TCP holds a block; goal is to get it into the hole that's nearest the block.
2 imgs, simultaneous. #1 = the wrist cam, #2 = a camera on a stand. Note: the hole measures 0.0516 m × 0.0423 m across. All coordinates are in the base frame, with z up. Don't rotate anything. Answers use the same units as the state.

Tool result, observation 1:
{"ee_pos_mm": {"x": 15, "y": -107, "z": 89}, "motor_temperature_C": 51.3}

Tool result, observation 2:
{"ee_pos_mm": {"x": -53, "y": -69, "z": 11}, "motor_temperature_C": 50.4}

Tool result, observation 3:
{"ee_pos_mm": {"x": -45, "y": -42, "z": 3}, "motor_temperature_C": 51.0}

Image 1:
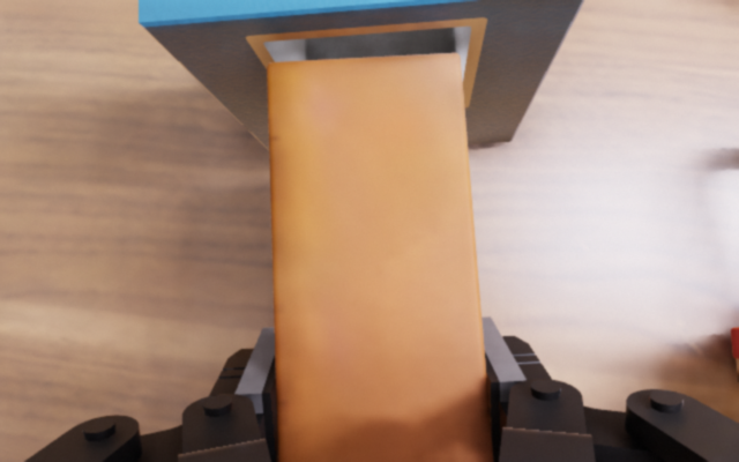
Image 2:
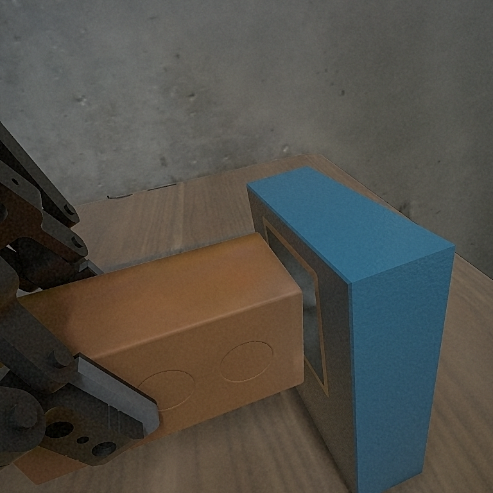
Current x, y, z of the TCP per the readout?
{"x": -45, "y": -42, "z": 3}
